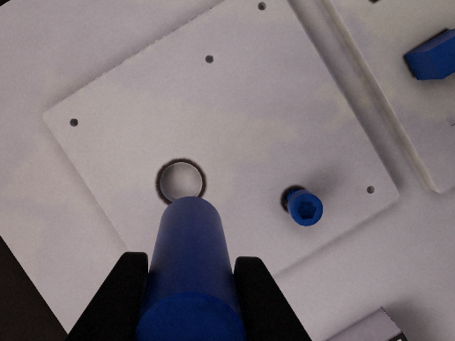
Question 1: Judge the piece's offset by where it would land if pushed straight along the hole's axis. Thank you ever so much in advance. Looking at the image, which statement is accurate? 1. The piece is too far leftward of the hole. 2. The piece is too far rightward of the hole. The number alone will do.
2
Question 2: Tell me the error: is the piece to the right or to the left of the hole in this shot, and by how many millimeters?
To the right, 4.4 millimeters
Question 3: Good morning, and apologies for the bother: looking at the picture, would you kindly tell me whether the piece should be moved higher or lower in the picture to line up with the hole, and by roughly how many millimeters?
Lower, by 4.8 mm
